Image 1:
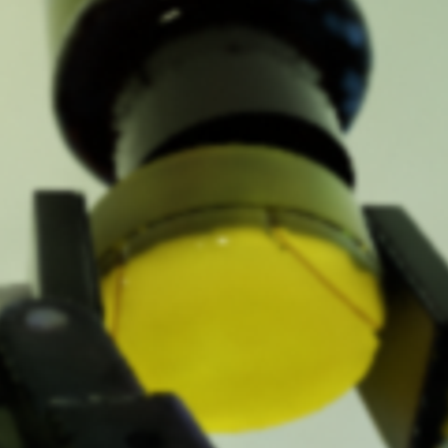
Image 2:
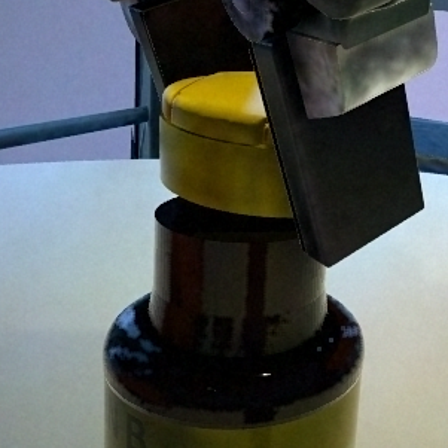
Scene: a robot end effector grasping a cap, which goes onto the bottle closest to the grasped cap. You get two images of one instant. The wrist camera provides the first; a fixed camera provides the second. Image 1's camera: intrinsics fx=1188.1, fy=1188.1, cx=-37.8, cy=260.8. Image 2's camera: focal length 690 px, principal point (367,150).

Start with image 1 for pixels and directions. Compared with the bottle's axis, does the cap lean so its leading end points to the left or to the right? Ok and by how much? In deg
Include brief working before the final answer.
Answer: Leading end at (218,253)
10 mm back along its center line: (225,307)
If it were straight, that would be at (230,307)
The difference has a component of 4.4 px to the left
At about 7.7 px/mm, that's 4.4 / 7.7 = 0.6 mm
Its back end leans asin(0.6 / 10) = 3° that way, so its leading end points to the right
=> right, 3°
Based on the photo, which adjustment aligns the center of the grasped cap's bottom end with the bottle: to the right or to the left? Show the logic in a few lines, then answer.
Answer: Leading end at (218,253), bottle at (237,200)
Gap along the axis ≈ 7.2 mm
Pushed straight on, it lands at (210,217)
Its miss has a component of 30.5 px to the left
Scale that way ≈ 7.23 px/mm
Offset = 30.5 / 7.23 = 4.2 mm
=> right
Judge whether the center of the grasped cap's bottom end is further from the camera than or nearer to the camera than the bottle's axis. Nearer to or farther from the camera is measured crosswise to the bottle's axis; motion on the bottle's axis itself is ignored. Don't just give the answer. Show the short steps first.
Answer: Image 1: leading end at (218,253), bottle at (237,200)
Image 2: leading end at (271,178), bottle at (244,213)
Let g be the gap along the axis, d the offset away from image 1's camera, and s the offset to the right in image 1
s ≈ -4.2 mm
In image 1 it looks 6.5 mm out along the axis: 0.71 g + 0.71 d + 0.01 s = 6.5
In image 2 it looks 6.5 mm out along the axis: 0.95 g + 0.23 d + 0.2 s = 6.5
Solving: g = 7.3 mm, d = 2.0 mm
=> further
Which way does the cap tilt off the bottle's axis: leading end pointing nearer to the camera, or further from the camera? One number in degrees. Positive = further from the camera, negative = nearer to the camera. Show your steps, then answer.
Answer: If it were straight, the cap would be seen about 47° from end-on
It's seen about 46° from end-on
Its back end leans 47 - 46 = 1° nearer to the camera, so its leading end points further from the camera
=> 1
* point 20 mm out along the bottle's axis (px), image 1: (263,306)
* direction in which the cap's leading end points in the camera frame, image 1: [0.05, -0.72, 0.69]
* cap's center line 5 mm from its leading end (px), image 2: (273,152)
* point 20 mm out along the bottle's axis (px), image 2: (249,107)
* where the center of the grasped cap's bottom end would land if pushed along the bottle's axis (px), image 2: (269,215)
